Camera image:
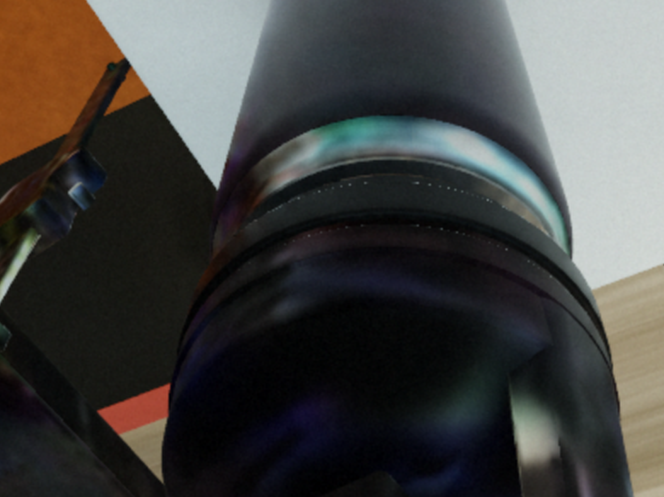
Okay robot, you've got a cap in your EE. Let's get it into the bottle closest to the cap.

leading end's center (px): (392, 330)
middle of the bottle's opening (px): (390, 309)
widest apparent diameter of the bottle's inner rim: 321 px
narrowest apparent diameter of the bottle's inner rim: 250 px
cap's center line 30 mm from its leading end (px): (391, 450)
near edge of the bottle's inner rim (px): (388, 172)
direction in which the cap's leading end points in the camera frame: [0.05, -0.47, 0.88]
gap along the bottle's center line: 21 mm
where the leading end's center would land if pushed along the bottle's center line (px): (391, 261)
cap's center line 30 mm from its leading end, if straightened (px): (394, 453)
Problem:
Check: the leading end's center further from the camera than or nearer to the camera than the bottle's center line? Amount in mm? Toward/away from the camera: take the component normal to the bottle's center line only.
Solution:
nearer, 13 mm
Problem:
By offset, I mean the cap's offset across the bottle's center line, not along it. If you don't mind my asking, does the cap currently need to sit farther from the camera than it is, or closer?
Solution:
farther
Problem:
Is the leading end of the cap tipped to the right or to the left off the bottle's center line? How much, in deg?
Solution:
right, 1°
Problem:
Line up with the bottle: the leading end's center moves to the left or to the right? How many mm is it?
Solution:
0 mm
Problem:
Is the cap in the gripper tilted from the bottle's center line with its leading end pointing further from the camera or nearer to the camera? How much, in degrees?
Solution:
further, 1°
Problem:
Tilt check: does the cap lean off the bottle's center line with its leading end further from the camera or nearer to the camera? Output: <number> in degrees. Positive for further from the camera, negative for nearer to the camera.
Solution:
1
